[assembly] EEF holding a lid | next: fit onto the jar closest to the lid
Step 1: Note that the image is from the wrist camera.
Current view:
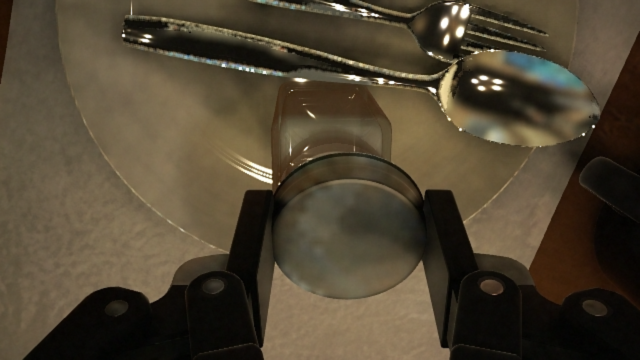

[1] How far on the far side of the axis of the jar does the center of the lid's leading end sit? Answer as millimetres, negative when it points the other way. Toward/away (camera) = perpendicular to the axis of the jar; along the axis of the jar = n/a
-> -2
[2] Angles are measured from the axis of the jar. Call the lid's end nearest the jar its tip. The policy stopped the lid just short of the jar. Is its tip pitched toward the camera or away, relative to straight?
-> Its tip is pitched toward the camera.
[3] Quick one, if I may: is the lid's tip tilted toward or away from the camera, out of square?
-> Toward
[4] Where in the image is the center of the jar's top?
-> (335, 200)
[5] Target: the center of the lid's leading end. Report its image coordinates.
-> (346, 218)
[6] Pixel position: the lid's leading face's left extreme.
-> (270, 227)
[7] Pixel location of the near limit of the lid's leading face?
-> (333, 151)
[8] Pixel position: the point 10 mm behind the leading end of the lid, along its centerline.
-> (348, 240)
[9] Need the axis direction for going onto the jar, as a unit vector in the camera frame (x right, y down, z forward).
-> [-0.03, -0.31, 0.95]
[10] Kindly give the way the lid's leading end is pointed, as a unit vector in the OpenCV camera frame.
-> [0.00, -0.55, 0.84]
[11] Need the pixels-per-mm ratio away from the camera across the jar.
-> 3.0
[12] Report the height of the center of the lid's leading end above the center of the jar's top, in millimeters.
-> 21
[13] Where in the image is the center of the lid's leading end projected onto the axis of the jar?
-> (339, 225)
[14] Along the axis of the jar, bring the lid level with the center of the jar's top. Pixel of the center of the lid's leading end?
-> (342, 193)
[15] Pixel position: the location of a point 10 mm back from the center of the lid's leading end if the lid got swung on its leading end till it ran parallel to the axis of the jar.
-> (349, 231)
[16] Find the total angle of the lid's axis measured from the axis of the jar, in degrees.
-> 16
